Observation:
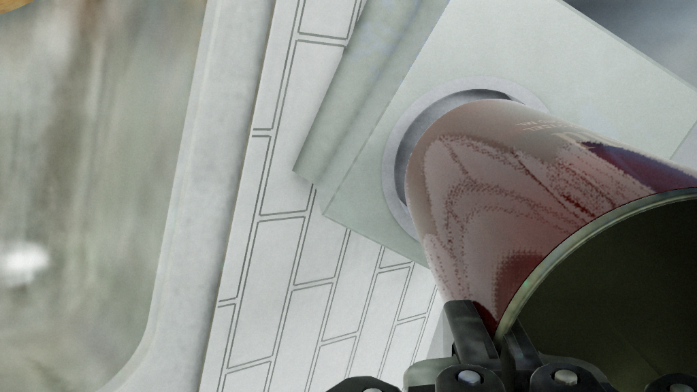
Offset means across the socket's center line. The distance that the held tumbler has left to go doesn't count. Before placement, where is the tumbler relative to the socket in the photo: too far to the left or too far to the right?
It's too far to the left.

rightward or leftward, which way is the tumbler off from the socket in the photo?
leftward

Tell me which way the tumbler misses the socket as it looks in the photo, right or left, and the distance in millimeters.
Left, 2 millimeters

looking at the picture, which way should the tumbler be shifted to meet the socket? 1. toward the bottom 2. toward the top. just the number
1

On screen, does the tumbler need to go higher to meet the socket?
No

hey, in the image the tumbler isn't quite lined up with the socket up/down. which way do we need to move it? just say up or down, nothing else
down
